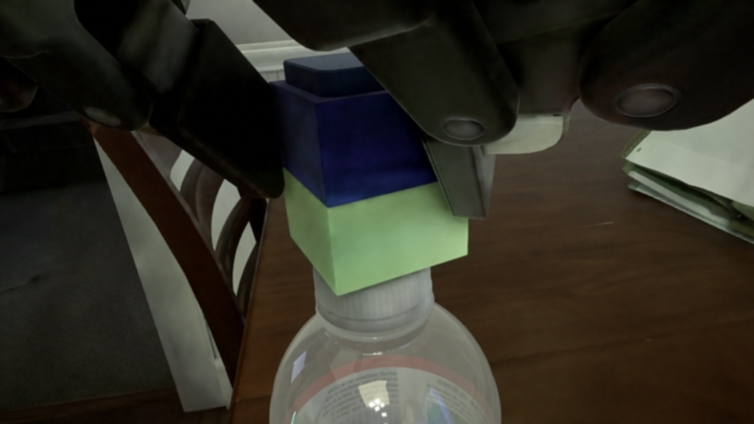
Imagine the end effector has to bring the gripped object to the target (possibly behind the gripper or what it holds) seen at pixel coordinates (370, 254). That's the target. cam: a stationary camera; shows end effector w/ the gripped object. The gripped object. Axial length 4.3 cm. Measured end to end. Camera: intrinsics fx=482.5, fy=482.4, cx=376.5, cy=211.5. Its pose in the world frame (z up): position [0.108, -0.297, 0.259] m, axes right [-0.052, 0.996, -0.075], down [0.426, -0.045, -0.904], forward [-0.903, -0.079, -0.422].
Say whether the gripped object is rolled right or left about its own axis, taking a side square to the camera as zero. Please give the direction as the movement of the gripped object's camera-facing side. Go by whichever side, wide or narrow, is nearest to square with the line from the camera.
right
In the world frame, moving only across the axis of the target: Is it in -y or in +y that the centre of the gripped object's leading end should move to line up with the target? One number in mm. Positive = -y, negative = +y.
+0.8
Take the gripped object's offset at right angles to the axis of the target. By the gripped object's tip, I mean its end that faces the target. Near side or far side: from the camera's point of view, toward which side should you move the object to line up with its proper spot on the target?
Near side
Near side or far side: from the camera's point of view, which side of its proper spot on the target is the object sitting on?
Far side
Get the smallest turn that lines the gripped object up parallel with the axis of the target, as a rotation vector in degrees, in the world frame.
[1, 1, 0]
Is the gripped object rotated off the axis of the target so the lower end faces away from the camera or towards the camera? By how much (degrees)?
towards, 1 deg
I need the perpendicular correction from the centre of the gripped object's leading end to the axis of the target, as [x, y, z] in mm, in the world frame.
[2.2, -0.8, 0.0]
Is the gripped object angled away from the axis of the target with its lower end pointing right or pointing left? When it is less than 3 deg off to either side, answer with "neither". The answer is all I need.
neither
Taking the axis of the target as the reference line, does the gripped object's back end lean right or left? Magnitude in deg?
right, 1 deg
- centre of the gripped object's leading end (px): [373, 245]
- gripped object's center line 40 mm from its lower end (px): [361, 73]
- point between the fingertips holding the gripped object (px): [373, 169]
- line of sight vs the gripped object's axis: 62 deg
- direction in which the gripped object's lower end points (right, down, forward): [0.06, 0.91, 0.40]
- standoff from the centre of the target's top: 1.2 mm
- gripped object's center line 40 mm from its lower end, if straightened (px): [358, 73]
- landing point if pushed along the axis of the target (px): [374, 249]
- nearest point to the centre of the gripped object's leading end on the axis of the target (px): [369, 250]
